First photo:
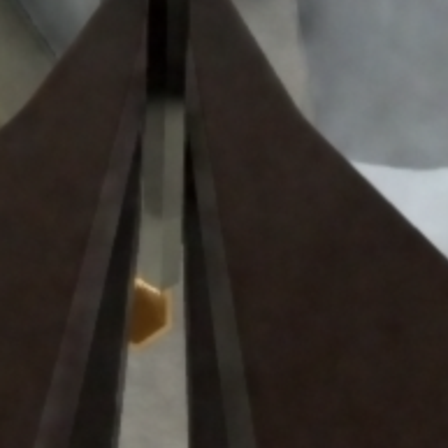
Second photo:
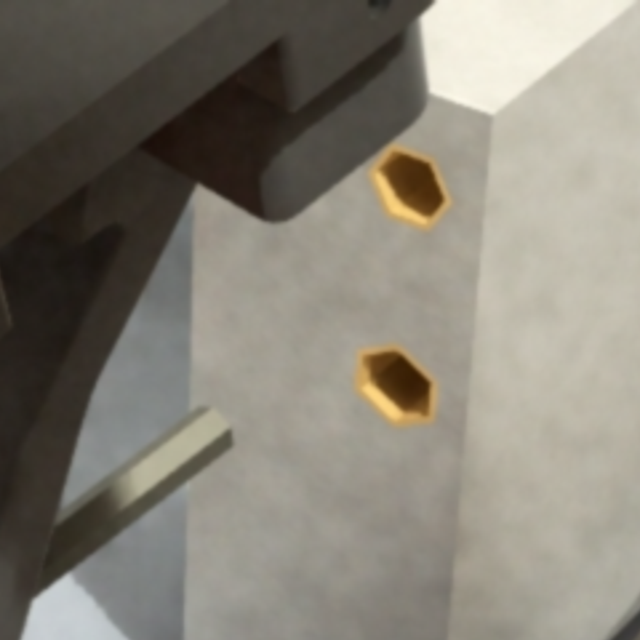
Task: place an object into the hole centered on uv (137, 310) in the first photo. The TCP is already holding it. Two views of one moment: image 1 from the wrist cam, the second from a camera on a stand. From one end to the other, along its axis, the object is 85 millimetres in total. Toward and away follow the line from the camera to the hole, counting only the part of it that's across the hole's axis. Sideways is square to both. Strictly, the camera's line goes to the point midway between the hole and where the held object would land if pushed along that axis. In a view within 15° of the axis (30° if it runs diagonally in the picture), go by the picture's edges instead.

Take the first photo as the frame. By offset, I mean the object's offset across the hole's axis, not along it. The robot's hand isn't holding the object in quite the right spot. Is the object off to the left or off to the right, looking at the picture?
It's off to the right.

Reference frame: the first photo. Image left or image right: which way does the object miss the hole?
Image right

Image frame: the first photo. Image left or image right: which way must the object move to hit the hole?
Image left

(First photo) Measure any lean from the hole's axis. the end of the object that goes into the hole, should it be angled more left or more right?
right

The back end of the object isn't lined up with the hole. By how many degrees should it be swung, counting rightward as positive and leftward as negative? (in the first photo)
-16°

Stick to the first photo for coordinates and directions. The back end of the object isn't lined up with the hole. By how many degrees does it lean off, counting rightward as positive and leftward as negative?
+16°

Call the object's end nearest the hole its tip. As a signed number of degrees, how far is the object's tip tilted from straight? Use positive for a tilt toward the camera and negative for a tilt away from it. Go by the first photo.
+5°

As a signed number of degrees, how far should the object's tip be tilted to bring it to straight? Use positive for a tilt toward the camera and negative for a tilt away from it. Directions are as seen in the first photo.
-5°

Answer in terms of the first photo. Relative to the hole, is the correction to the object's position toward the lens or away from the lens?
Away from the lens

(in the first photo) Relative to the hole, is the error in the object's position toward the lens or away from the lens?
Toward the lens

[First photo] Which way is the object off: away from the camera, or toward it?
toward
